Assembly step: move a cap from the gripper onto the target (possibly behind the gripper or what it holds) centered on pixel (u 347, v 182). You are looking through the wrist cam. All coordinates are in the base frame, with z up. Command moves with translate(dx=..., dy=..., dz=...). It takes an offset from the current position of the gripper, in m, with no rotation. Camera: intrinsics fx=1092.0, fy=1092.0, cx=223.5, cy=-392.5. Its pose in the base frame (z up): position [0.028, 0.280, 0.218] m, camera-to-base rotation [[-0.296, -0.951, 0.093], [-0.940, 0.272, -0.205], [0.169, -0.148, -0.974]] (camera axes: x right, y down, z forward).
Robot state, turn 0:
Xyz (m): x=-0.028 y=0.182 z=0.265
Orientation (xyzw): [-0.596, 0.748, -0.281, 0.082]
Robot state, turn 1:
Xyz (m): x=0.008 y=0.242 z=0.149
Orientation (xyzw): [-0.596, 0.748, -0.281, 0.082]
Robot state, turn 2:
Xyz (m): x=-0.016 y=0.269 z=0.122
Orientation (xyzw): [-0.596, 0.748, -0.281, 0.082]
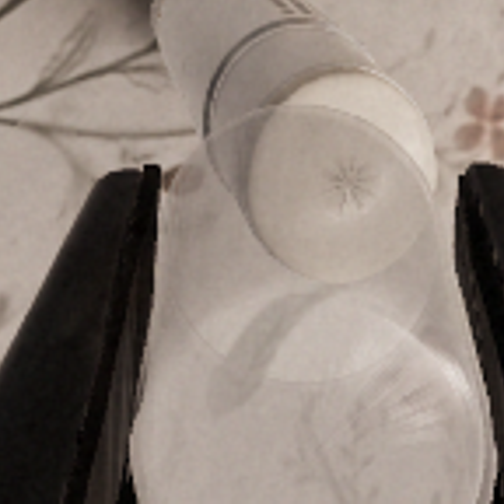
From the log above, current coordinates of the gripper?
x=-0.016 y=0.269 z=0.122

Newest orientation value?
[-0.596, 0.748, -0.281, 0.082]

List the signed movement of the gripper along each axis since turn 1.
x=-0.024 y=0.027 z=-0.027

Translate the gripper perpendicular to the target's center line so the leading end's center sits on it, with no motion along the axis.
translate(dx=-0.006, dy=-0.009, dz=0.000)

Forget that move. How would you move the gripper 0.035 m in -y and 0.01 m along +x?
translate(dx=0.010, dy=-0.035, dz=0.000)
